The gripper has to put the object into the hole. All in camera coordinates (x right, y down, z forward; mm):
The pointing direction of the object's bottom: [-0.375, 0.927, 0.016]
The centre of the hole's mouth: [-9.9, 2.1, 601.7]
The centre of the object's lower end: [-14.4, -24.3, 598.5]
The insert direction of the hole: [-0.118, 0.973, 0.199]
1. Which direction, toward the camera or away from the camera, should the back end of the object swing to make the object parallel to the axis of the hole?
toward
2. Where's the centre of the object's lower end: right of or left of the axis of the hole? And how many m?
left, 0.0076 m
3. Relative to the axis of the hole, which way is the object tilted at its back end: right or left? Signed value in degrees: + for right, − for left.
+15
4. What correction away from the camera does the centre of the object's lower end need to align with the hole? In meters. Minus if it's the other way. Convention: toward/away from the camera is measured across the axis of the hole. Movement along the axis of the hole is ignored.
-0.0022
